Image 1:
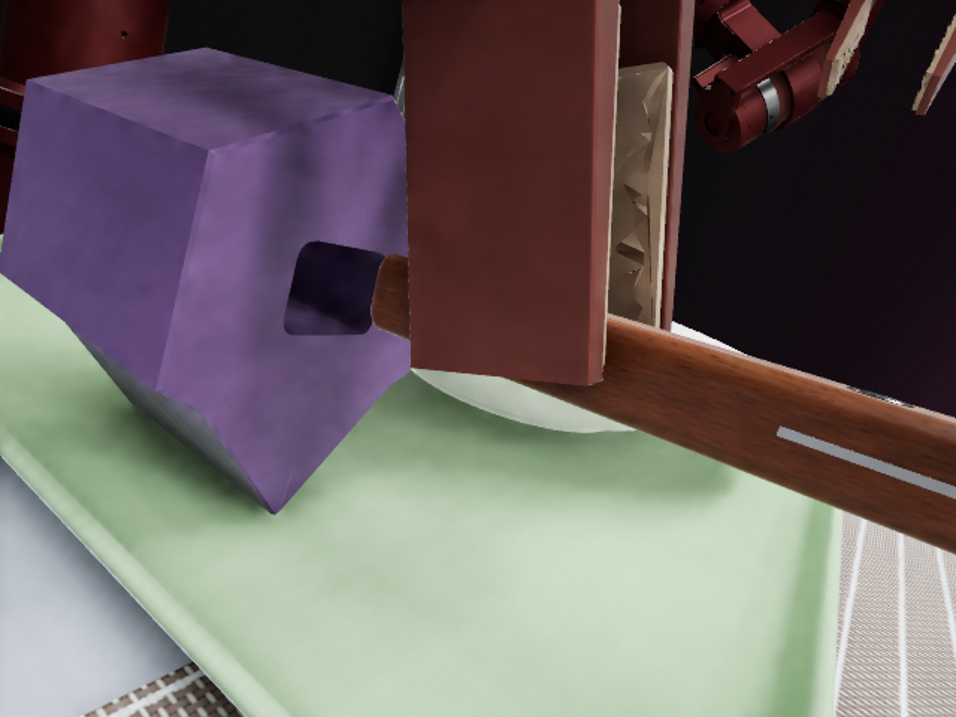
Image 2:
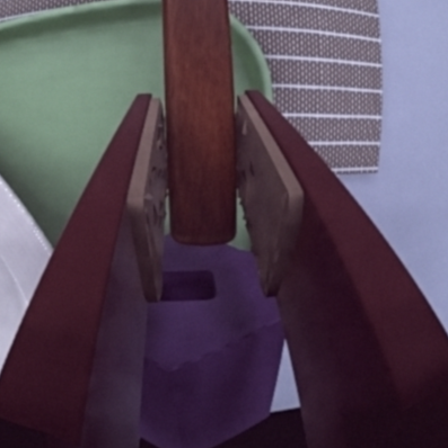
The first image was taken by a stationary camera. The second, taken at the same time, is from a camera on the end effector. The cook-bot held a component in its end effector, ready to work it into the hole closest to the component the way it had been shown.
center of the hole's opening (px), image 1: (339, 292)
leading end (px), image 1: (399, 290)
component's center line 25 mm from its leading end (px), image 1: (539, 339)
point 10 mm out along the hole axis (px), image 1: (378, 311)
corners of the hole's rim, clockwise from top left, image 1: (302, 238), (392, 254), (368, 335), (277, 335)
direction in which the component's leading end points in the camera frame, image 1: [-0.80, -0.32, 0.50]
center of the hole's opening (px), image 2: (179, 285)
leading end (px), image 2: (203, 239)
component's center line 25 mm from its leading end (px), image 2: (201, 148)
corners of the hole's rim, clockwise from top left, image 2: (147, 271), (215, 269), (217, 299), (138, 301)
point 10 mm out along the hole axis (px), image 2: (176, 258)
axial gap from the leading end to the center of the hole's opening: 19.3 mm
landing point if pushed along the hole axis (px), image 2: (205, 296)
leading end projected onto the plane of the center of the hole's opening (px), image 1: (315, 251)
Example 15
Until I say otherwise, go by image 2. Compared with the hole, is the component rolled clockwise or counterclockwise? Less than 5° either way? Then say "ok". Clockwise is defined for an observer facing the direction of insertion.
ok
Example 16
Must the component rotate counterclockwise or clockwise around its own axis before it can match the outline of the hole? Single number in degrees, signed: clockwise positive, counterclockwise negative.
-1
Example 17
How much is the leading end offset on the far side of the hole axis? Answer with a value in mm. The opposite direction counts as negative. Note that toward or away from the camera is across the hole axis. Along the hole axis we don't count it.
-7.2
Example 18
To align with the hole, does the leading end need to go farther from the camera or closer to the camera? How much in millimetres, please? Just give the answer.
7.2 mm farther
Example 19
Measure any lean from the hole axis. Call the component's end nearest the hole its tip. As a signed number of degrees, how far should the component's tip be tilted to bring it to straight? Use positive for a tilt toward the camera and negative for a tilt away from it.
+5°
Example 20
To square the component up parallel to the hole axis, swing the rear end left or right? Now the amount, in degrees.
1° left
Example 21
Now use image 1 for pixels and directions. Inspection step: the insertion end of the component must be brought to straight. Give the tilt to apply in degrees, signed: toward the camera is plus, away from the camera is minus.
3°
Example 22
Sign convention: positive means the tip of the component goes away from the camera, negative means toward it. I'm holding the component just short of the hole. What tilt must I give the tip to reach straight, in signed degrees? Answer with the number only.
-3
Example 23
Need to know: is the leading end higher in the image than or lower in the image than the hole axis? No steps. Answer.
higher
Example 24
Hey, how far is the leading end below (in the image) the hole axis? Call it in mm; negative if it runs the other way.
-4.6
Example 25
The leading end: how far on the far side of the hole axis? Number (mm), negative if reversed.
-9.4
